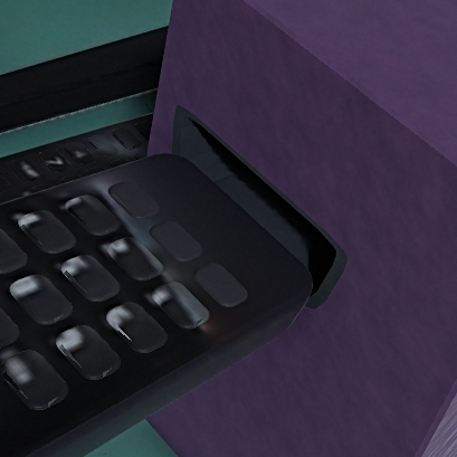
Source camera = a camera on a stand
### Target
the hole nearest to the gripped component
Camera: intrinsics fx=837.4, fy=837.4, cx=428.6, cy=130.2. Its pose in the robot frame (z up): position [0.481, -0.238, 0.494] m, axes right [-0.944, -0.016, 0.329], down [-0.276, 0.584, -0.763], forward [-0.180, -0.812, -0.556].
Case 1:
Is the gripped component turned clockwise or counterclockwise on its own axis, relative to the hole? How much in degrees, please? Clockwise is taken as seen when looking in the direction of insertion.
clockwise, 1 degree
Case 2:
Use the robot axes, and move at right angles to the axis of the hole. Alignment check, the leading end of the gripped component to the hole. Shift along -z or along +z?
+z
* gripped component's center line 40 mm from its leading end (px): (64, 318)
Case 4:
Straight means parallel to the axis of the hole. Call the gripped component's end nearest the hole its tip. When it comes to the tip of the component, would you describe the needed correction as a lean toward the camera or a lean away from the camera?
Toward
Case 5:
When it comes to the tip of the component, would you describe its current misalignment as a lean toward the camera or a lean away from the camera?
Away
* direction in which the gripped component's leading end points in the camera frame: [0.57, -0.24, 0.79]
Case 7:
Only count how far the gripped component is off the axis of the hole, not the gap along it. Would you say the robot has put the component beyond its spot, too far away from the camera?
Yes
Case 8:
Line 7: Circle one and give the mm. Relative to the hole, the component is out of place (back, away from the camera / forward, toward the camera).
Back, away from the camera, 4 mm
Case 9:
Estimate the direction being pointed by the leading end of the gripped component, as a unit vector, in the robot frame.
[-0.61, -0.79, -0.07]
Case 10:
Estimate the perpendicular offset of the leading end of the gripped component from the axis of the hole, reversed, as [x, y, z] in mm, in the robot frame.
[1.3, -1.0, 5.7]
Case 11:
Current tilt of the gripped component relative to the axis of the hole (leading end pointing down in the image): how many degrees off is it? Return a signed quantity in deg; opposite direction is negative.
+1
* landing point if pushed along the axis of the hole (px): (247, 233)
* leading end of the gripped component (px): (239, 238)
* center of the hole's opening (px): (248, 209)
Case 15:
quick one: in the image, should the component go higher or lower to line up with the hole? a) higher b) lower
a
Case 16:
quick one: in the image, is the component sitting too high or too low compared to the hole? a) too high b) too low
b
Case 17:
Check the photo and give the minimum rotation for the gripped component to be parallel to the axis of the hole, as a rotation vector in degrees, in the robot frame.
[-3, 2, -1]
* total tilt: 4 degrees
